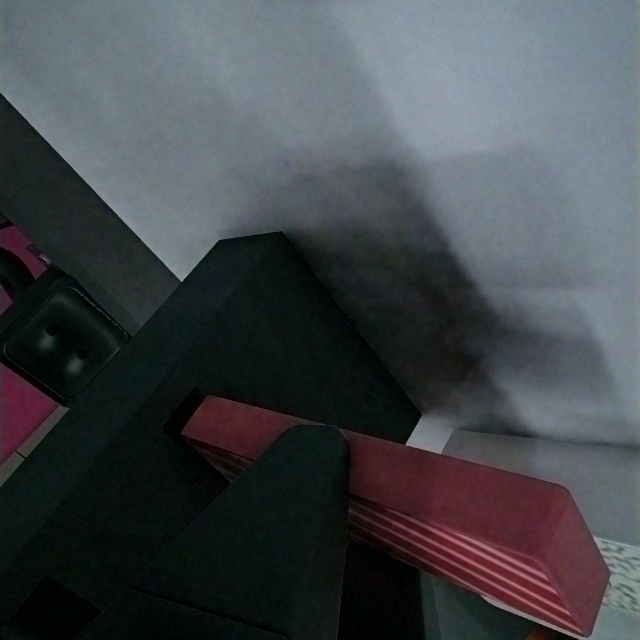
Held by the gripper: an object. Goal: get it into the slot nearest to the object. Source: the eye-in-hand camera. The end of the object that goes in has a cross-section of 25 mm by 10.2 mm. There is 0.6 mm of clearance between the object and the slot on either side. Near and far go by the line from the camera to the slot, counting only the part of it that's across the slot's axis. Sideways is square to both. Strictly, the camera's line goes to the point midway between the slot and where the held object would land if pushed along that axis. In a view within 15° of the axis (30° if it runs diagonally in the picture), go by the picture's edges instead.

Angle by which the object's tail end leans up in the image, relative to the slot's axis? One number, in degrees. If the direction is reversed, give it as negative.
-1
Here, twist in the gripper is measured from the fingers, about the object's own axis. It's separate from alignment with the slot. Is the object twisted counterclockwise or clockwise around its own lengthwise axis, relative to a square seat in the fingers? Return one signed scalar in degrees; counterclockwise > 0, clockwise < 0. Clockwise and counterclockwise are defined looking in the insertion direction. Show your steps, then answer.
Across its leading end, its midline runs from (212, 466) to (239, 427)
Square in the fingers, that would run from (212, 467) to (239, 427)
So it's rolled about 1° clockwise
=> -1
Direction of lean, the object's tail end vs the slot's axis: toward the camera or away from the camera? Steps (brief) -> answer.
If it were straight, the object would be seen about 35° from end-on
It's seen about 40° from end-on
Its tail end leans 40 - 35 = 5° away from the camera, so its leading end points toward the camera
=> away
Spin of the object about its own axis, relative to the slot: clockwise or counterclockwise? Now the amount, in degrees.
counterclockwise, 1°
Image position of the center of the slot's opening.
(218, 443)
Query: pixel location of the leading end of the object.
(226, 446)
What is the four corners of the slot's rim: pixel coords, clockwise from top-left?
(195, 385), (268, 457), (239, 499), (161, 428)
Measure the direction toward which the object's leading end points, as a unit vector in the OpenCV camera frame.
[-0.72, -0.07, 0.69]
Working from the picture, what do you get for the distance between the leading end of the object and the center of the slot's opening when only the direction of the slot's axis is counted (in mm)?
3.4 mm
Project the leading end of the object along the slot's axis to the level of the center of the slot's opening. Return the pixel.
(217, 443)
